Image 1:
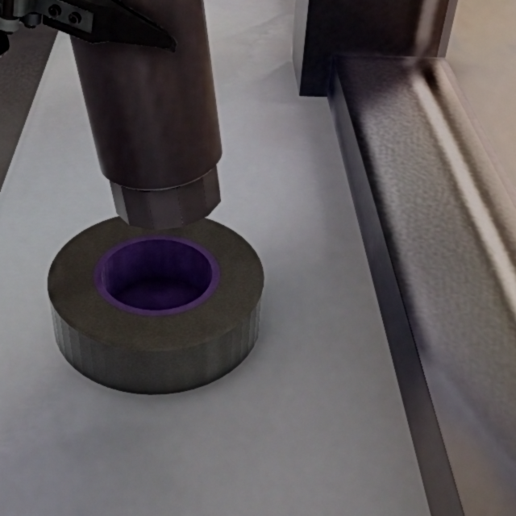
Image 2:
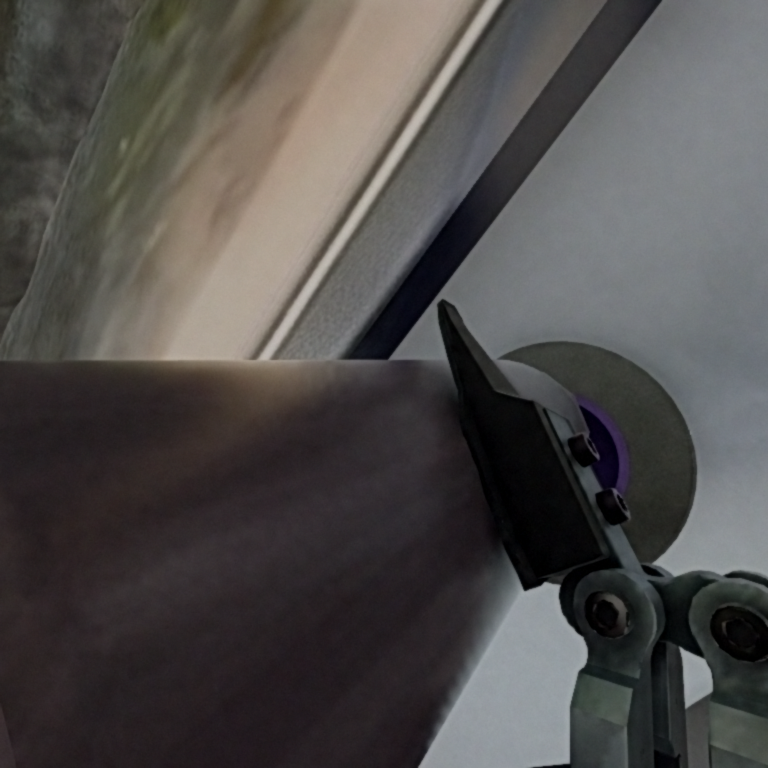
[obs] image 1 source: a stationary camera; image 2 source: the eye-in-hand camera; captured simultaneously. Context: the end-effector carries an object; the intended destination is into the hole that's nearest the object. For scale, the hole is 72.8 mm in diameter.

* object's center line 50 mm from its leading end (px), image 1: (155, 124)
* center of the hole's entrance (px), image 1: (157, 273)
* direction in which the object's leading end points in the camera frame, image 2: [0.52, -0.05, 0.85]
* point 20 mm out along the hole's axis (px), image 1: (156, 249)
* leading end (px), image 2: (515, 434)
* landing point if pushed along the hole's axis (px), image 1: (170, 285)
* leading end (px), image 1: (168, 200)
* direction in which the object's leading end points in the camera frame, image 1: [0.08, 0.81, 0.59]
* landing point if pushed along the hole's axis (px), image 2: (553, 434)
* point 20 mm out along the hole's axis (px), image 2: (540, 461)
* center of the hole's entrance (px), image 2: (550, 459)

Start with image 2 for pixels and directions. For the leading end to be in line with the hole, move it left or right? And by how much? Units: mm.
left, 2.2 mm

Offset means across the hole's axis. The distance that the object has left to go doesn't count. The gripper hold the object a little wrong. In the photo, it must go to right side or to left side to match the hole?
Left side
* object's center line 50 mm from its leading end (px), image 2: (479, 453)

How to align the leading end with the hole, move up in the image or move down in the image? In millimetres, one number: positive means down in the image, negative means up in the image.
15.2

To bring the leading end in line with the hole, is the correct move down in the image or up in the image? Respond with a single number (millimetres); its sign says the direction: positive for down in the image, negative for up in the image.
15.2
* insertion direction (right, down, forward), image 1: [-0.06, 0.77, 0.63]

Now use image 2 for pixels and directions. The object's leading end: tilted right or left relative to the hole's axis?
left

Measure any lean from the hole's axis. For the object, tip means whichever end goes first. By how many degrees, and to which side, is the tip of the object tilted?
3° to the left

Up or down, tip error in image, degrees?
Up 8°

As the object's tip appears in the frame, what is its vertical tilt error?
Tip tilted up

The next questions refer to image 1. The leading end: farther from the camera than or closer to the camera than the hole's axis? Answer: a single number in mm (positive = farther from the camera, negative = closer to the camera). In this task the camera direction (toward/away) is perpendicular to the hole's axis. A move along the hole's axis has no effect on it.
-12.8

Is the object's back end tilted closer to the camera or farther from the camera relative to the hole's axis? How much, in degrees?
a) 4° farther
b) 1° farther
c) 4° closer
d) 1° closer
a

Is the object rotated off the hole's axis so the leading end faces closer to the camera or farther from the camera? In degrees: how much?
closer, 4°

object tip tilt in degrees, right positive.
8
